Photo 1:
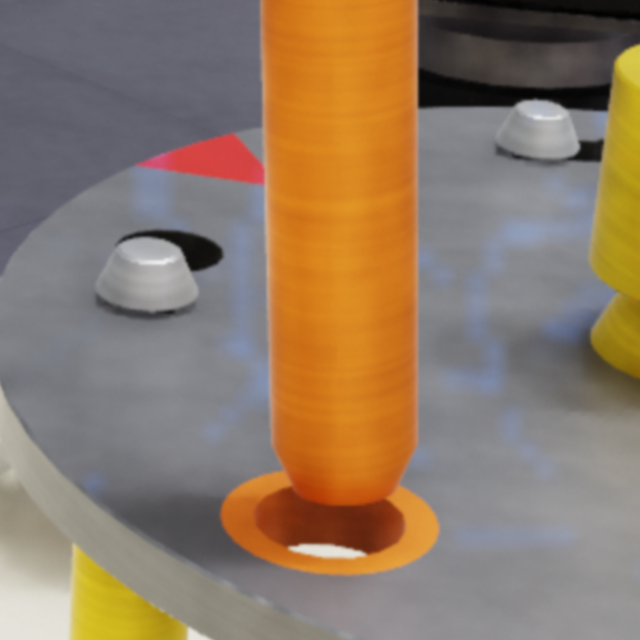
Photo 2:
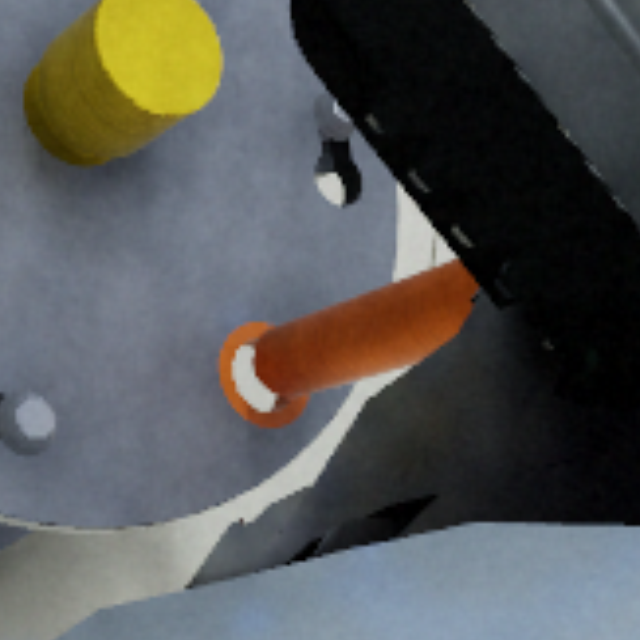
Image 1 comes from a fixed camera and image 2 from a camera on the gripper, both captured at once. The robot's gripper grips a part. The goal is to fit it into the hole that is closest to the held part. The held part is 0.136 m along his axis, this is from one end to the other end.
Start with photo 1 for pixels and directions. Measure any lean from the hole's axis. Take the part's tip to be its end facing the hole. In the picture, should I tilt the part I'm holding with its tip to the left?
Yes

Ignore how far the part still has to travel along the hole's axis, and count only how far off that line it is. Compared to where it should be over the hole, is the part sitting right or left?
right

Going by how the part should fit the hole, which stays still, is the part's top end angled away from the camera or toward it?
The top end is angled 6 degrees away from the camera.
